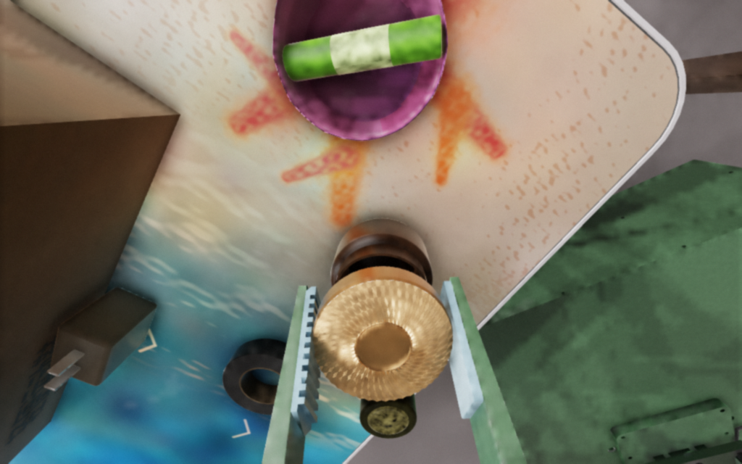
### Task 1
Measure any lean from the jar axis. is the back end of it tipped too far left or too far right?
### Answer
right

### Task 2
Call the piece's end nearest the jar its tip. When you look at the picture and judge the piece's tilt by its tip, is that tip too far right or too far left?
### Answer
The tip is too far left.

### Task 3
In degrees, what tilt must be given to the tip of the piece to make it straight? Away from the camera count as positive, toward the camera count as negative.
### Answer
-7°

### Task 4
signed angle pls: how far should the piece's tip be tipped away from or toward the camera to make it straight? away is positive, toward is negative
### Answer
-7°

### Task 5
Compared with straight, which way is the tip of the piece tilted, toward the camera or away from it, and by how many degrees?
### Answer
Away from the camera, 7°
